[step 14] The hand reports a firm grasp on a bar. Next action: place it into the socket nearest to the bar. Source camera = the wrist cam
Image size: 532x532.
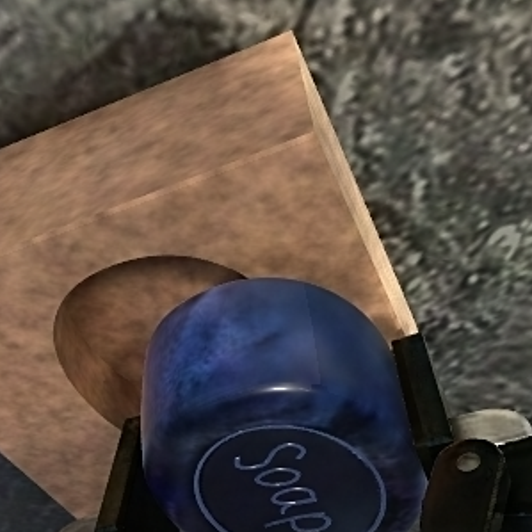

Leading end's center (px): (278, 383)
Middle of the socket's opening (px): (189, 366)
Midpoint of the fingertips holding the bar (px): (286, 402)
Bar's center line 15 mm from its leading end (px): (285, 439)
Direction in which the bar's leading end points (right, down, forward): [-0.09, -0.67, 0.74]
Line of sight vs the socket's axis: 51°
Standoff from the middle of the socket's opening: 13.3 mm
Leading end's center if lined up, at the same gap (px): (190, 411)
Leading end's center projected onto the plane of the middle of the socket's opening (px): (273, 339)

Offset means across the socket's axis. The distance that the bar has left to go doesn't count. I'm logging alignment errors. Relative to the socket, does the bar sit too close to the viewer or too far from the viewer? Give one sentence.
It sits too close to the viewer.

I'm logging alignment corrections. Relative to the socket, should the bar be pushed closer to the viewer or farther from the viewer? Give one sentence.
It should be pushed farther from the viewer.

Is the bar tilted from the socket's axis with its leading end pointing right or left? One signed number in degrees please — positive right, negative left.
0
